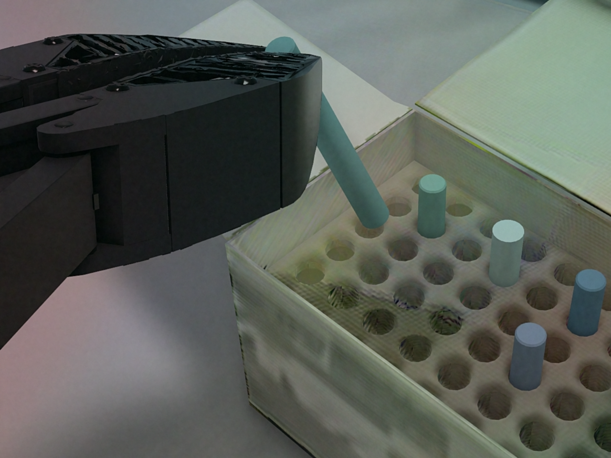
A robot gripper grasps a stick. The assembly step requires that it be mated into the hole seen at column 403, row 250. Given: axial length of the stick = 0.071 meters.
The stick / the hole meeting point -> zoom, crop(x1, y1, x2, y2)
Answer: crop(280, 110, 460, 290)
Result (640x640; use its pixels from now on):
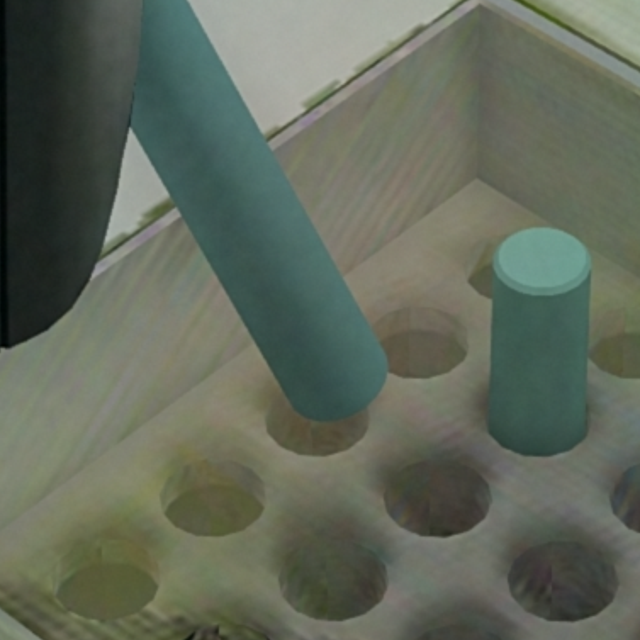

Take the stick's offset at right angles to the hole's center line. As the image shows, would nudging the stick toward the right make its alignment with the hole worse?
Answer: No

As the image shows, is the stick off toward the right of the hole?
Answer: No

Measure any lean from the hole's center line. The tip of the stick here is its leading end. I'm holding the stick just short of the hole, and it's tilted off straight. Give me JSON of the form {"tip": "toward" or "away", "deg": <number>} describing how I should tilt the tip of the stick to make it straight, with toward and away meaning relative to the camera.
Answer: {"tip": "toward", "deg": 8}

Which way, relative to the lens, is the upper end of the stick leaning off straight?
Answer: Toward the lens

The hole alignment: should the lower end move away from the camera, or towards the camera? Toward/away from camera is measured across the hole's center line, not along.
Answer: away

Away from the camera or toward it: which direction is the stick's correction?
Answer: Away from the camera.

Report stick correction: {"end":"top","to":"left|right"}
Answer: {"end":"top","to":"right"}

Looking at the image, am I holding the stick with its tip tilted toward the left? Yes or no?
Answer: No

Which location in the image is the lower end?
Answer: (336, 377)

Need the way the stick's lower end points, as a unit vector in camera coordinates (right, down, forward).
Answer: [0.37, 0.56, 0.74]

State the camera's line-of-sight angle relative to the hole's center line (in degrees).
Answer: 43°

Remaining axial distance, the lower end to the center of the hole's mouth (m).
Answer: 0.0152 m

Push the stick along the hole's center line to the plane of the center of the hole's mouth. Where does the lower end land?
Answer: (339, 508)
